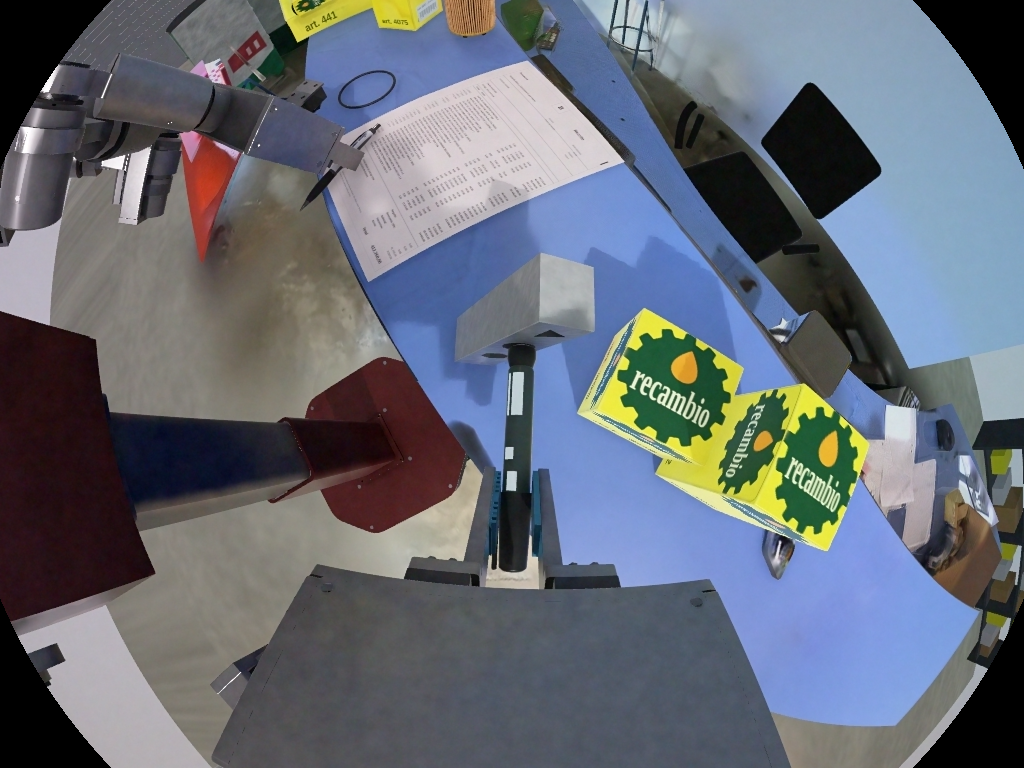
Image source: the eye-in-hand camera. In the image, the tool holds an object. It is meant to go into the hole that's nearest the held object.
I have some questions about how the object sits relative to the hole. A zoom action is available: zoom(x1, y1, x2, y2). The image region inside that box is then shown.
zoom(450, 300, 600, 450)
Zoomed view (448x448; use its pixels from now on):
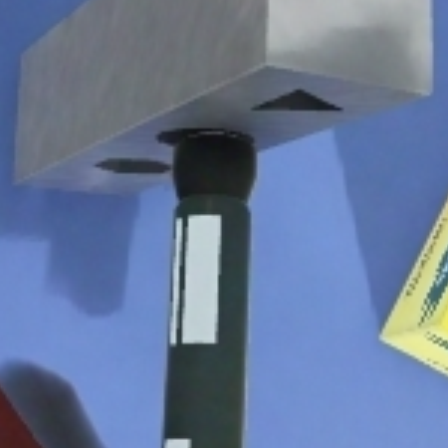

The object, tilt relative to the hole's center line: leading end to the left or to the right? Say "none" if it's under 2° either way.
none

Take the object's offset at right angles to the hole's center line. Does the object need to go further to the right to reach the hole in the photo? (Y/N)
N

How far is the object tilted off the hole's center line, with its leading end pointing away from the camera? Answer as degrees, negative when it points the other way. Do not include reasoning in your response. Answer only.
10

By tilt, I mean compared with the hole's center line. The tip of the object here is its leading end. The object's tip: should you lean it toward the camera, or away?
toward

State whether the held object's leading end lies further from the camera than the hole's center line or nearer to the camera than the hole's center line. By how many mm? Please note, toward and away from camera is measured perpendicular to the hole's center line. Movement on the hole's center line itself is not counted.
Can't tell exactly from this view: probably between 13.0 mm nearer and 0.0 mm. I'd look again from closer, or from another side.

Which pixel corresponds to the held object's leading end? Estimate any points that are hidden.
[215, 143]

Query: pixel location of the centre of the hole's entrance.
[205, 139]

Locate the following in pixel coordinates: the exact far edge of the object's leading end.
[214, 157]

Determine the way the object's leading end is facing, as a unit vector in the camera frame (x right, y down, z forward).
[0.04, -0.96, 0.28]

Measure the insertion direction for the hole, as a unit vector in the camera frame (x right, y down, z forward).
[0.04, -0.99, 0.11]

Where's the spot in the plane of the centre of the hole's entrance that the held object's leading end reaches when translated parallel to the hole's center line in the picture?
[215, 135]

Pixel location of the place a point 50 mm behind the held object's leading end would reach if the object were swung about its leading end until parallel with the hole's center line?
[207, 386]
